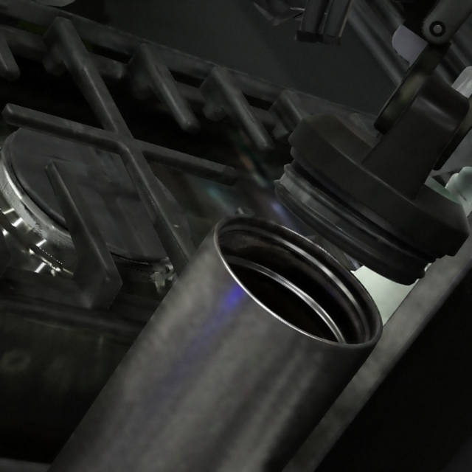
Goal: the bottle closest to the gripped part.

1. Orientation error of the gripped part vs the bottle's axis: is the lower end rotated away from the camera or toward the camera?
Toward
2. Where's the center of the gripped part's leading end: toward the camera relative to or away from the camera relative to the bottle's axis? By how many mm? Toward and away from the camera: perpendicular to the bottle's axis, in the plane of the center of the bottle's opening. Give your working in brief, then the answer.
Lower end at x=341, y=239, bottle at x=299, y=279
Gap along the axis ≈ 19.5 mm
Pushed straight in, it lands at x=313, y=278
Its miss has a component of 8.9 px away from the camera
Scale that way ≈ 1.1 px/mm
Offset = 8.9 / 1.1 = 8.1 mm
So: Away, 8.1 mm
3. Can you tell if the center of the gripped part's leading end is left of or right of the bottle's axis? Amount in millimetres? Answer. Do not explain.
Right, 4.0 mm
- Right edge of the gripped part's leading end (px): x=409, y=287
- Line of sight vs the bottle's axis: 66°
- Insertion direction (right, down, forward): [-0.51, 0.75, 0.41]
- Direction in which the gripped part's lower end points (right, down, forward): [-0.56, 0.81, 0.15]
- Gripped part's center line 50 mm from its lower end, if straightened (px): x=416, y=134
